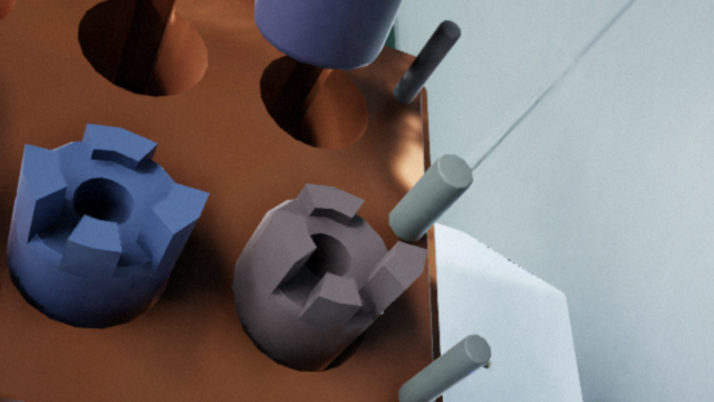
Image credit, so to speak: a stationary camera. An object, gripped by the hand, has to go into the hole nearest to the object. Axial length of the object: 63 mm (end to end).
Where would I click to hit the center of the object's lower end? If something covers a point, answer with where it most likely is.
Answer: (316, 32)

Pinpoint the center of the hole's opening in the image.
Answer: (315, 94)

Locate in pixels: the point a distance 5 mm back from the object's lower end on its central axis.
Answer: (323, 13)

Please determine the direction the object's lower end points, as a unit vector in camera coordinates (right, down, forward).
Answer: [-0.34, 0.69, 0.64]

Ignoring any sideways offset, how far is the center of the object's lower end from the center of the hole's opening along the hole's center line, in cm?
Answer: 2.1 cm

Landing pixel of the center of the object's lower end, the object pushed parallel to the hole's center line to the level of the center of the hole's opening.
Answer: (283, 92)

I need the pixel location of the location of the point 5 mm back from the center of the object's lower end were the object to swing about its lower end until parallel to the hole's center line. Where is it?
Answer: (325, 16)

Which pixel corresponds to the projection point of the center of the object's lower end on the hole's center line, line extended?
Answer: (350, 36)

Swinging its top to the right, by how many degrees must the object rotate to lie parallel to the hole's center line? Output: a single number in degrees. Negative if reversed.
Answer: 8

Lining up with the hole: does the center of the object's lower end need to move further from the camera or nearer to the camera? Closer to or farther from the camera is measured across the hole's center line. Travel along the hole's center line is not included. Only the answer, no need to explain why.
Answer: Further

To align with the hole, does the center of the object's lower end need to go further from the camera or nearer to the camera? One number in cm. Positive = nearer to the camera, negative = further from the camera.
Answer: -0.5

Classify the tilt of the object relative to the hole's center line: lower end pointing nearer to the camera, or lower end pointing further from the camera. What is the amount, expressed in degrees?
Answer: 9° nearer

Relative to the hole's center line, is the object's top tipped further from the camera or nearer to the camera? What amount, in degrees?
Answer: 9° further

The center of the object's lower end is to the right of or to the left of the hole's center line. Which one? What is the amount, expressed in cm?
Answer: 0.7 cm left
